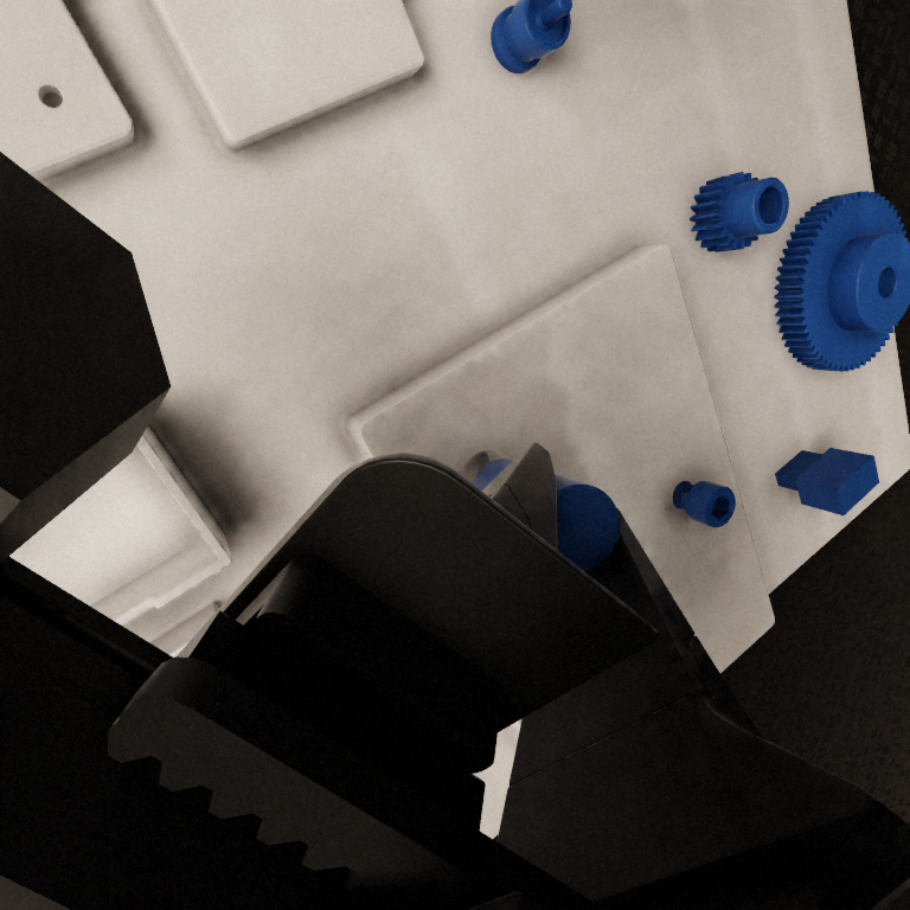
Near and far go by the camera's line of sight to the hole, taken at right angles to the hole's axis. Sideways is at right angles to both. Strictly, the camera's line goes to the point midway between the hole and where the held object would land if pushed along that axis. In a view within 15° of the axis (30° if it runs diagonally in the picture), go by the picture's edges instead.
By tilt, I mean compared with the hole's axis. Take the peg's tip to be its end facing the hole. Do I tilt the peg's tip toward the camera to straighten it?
Yes.
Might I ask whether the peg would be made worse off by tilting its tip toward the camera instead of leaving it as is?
No
